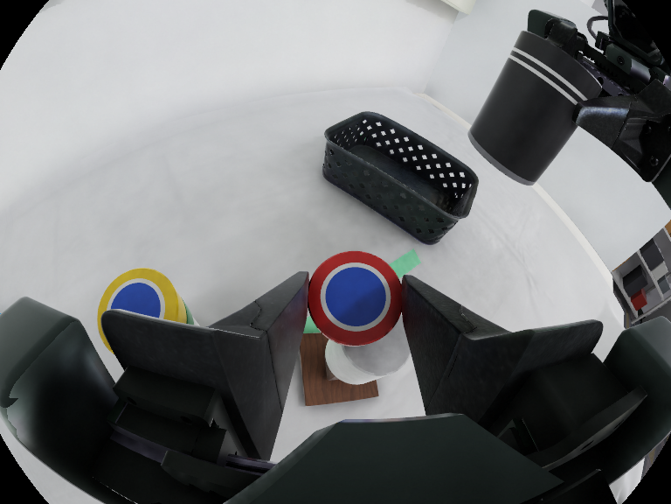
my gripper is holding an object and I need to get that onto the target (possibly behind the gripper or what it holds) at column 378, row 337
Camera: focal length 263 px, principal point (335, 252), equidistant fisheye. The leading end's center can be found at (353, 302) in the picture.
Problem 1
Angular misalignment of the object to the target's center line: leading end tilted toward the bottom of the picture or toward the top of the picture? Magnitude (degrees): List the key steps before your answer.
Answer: Leading end at (353, 302)
10 mm back along its center line: (355, 297)
If it were straight, that would be at (359, 292)
The difference has a component of 4.6 px toward the bottom of the picture
At about 2.15 px/mm, that's 4.6 / 2.15 = 2.1 mm
Its tail end leans asin(2.1 / 10) = 12° that way, so its leading end points toward the top of the picture
So: Up, 12 degrees

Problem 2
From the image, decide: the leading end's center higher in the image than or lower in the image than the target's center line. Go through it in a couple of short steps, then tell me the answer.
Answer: Leading end at (353, 302), target at (378, 337)
Gap along the axis ≈ 15.8 mm
Pushed straight on, it lands at (344, 314)
Its miss has a component of 21.4 px toward the top of the picture
Scale that way ≈ 1.85 px/mm
Offset = 21.4 / 1.85 = 11.6 mm
So: Higher

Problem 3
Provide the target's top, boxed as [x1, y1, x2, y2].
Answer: [340, 301, 413, 375]

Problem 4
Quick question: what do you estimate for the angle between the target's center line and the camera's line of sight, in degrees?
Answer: 27 degrees

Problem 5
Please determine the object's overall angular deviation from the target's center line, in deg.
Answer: 17 degrees
